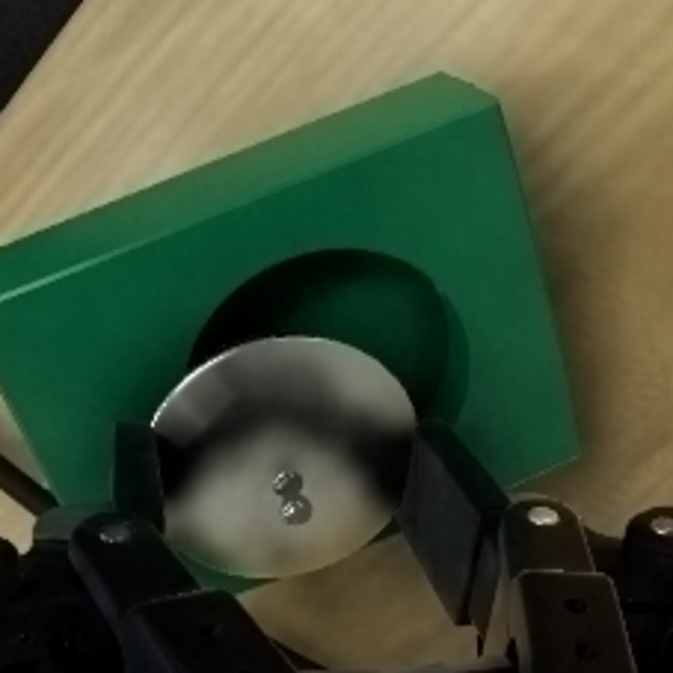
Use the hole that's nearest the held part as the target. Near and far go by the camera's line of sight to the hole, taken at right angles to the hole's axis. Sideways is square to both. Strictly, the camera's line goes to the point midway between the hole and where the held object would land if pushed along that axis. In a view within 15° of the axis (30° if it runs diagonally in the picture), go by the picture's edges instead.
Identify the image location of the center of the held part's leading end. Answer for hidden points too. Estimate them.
(275, 444)
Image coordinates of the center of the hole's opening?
(330, 389)
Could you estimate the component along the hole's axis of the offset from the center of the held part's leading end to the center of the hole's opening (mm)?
1 mm
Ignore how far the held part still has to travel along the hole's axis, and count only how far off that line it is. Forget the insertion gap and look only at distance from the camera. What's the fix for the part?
Move it toward the camera.
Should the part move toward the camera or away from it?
toward
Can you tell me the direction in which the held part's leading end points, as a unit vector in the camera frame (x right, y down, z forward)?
[-0.02, -0.32, 0.95]
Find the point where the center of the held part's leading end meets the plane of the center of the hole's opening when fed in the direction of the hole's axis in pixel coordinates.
(275, 442)
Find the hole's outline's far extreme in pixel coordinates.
(372, 500)
